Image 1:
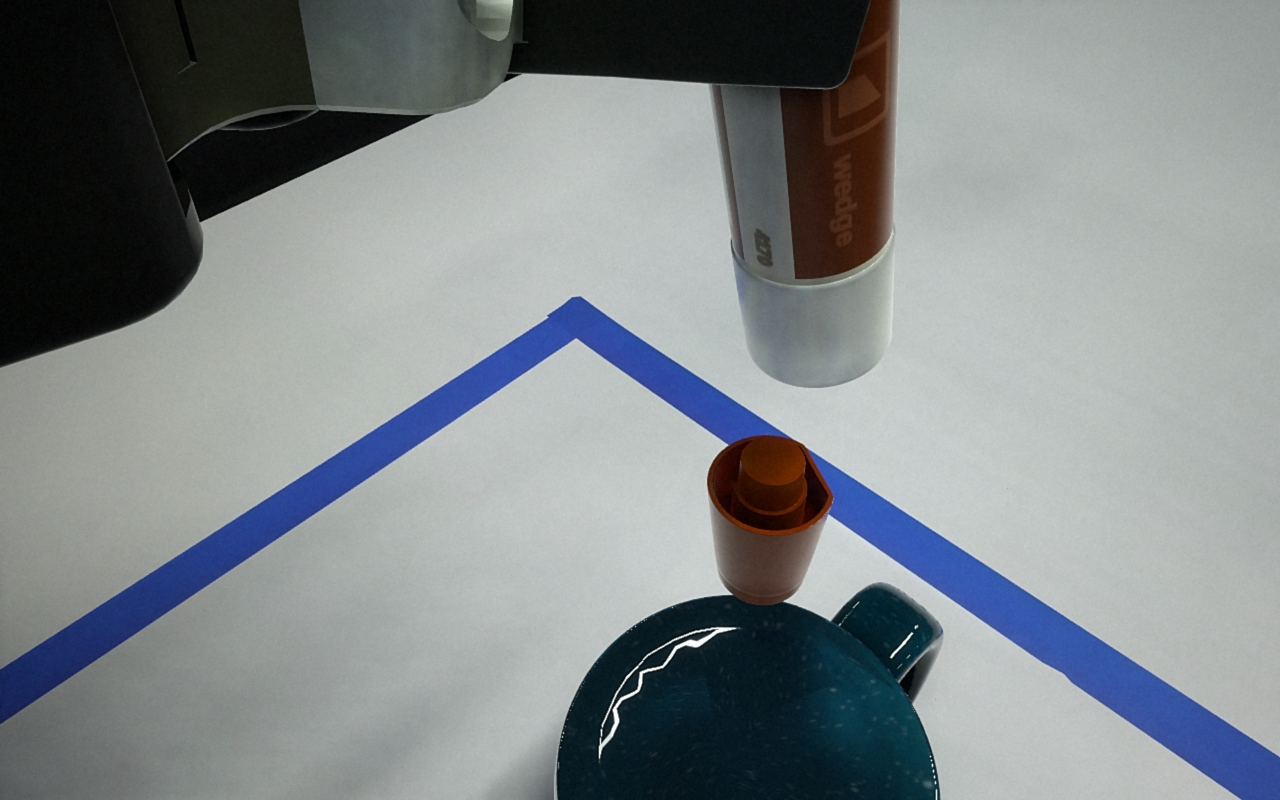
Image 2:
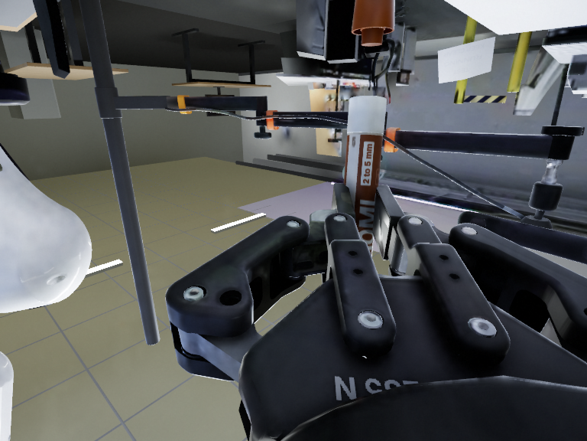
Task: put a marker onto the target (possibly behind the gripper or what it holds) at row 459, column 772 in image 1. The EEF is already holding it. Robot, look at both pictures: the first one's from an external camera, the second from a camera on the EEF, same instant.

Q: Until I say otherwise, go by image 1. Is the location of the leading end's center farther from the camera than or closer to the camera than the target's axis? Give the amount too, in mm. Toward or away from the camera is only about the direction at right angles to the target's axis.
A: 2 mm farther

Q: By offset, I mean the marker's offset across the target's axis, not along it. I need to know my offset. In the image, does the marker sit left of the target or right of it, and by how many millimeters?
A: Right of it, 4 mm

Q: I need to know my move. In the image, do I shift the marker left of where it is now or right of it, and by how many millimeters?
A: Left of it, 4 mm

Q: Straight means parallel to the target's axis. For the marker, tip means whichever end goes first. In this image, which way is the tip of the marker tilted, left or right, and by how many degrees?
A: Right, 8 degrees

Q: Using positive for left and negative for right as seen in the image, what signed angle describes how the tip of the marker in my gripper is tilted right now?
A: -8°

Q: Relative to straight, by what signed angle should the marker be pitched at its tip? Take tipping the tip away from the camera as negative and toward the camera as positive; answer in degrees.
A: +5°
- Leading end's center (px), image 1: (817, 334)
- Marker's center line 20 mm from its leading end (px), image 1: (809, 205)
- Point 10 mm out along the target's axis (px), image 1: (778, 412)
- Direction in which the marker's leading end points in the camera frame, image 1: [0.20, 0.63, 0.75]
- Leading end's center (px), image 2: (367, 99)
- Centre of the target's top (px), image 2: (371, 44)
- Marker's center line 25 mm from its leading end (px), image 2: (363, 151)
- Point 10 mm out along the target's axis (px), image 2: (369, 68)
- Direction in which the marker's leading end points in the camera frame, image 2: [0.05, -0.98, -0.18]
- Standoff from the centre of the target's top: 23 mm
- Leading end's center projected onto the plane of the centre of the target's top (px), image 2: (371, 46)
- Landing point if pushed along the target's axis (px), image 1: (799, 453)

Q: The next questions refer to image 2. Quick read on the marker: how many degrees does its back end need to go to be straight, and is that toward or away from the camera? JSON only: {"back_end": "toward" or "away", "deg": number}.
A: {"back_end": "away", "deg": 10}
